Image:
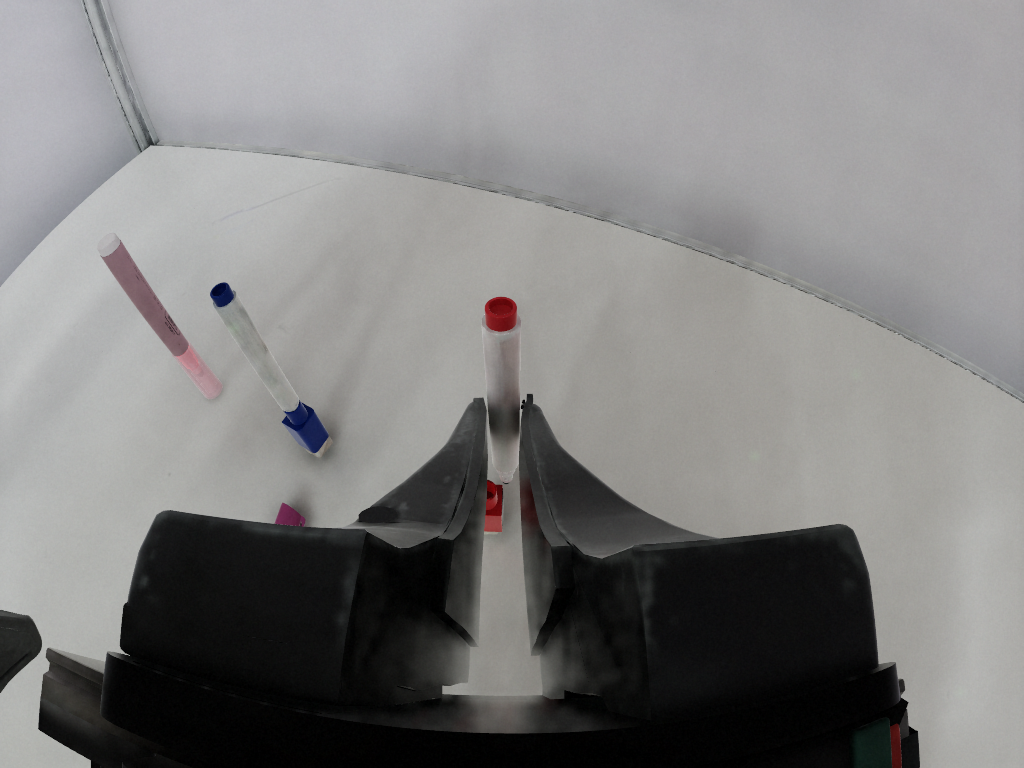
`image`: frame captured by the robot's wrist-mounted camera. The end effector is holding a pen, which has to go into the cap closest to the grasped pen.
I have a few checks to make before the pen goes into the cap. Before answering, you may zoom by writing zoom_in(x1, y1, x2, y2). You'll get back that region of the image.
zoom_in(430, 430, 550, 550)
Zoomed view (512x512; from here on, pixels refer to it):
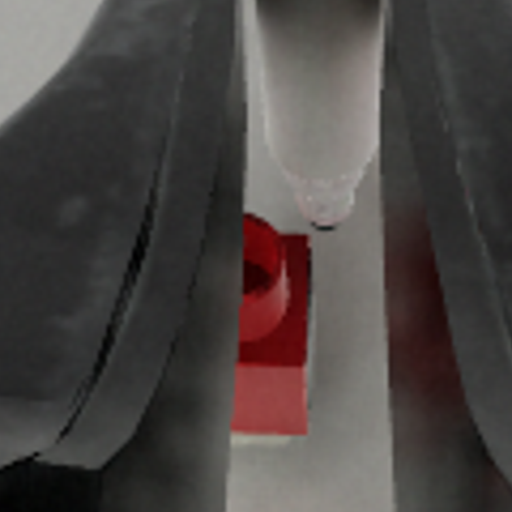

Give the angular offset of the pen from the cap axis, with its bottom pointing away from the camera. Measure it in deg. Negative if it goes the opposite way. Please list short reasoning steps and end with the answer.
Bottom at [325, 221]
30 mm back along its center line: [319, 38]
If it were straight, that would be at [324, 68]
The difference has a component of 31.3 px farther from the camera
At about 11.87 px/mm, that's 31.3 / 11.87 = 2.6 mm
Its back end leans asin(2.6 / 30) = 5° that way, so its bottom points closer to the camera
Answer: -5

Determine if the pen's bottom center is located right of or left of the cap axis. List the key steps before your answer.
Bottom at [325, 221], cap at [233, 256]
Gap along the axis ≈ 1.3 mm
Pushed straight in, it lands at [325, 226]
Its miss has a component of 93.8 px right
Scale that way ≈ 11.4 px/mm
Offset = 93.8 / 11.4 = 8.2 mm
Answer: Right
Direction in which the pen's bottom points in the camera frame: [0.01, 0.63, 0.78]
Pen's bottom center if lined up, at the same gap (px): [232, 251]
